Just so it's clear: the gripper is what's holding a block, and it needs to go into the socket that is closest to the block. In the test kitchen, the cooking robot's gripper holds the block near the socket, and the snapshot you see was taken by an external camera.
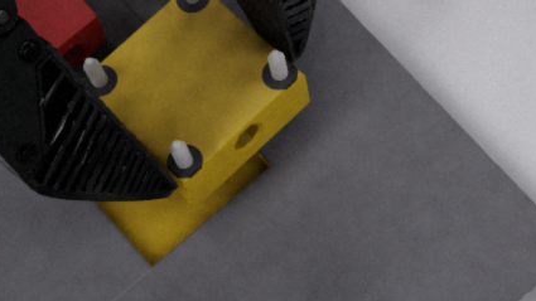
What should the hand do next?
Tilt the block's back end 4° right and 8° toward the camera, pivoting on its lower end. Twist it 3° clockwise, as seen from its back end. Shift the block 15.7 mm left and 9.7 mm toward the camera. Then slide it straight in.
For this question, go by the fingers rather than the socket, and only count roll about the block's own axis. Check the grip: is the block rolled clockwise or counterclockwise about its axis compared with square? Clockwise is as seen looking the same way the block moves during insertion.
clockwise
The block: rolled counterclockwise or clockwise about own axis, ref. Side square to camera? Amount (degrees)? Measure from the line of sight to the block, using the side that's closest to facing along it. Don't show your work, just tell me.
counterclockwise, 23°
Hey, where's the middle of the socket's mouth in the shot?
(160, 158)
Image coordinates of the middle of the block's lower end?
(201, 108)
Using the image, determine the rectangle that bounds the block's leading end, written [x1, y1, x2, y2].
[95, 12, 310, 209]
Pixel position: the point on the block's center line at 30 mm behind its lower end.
(181, 57)
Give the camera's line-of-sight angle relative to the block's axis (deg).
29°
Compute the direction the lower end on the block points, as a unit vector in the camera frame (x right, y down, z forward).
[0.12, 0.30, 0.95]
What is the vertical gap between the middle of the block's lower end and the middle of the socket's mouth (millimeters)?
5.4 mm
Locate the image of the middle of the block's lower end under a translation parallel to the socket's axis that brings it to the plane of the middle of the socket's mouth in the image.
(202, 114)
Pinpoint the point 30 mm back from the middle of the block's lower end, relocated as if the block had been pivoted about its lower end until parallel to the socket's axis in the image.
(193, 69)
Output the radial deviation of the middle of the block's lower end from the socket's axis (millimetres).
18.5 mm
